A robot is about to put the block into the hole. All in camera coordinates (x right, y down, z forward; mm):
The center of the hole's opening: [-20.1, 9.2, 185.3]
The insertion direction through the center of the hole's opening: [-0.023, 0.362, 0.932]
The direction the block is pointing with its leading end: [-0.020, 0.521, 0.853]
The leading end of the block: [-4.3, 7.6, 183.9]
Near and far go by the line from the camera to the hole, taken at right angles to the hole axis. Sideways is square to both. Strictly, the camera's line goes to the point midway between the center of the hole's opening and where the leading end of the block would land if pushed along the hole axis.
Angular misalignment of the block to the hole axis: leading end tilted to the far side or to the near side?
Near side
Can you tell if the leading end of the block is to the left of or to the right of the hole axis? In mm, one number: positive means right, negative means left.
15.7
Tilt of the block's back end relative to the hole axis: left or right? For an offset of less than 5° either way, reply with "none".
none
